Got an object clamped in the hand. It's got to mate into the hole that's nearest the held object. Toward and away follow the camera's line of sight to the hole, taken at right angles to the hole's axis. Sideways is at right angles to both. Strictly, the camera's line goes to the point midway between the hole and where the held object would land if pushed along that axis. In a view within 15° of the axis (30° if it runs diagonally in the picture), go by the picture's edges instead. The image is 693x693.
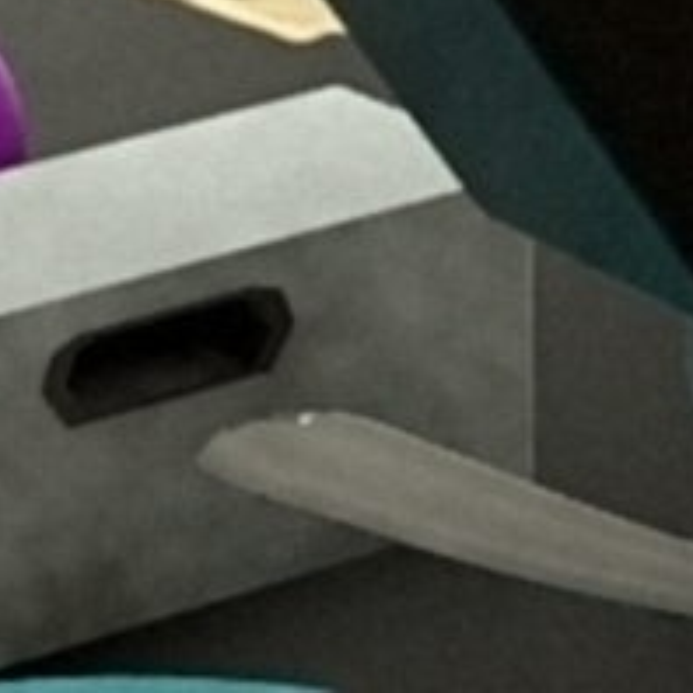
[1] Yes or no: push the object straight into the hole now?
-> No. Swing the object's rear end 4 deg down in the image and 4 deg away from the camera, pivoting on its leading end. Shift the object 2.6 mm up in the image and 1.9 mm towards the camera. Then slide it straight in.

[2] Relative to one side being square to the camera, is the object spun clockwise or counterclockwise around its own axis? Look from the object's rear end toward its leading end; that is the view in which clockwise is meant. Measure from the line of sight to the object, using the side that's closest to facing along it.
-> counterclockwise
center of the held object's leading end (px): [249, 432]
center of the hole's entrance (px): [169, 354]
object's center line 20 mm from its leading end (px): [402, 492]
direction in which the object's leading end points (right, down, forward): [-0.47, -0.15, 0.87]
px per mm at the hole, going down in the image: 12.4
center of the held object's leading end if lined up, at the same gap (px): [248, 394]
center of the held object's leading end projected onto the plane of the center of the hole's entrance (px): [171, 392]
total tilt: 5 deg
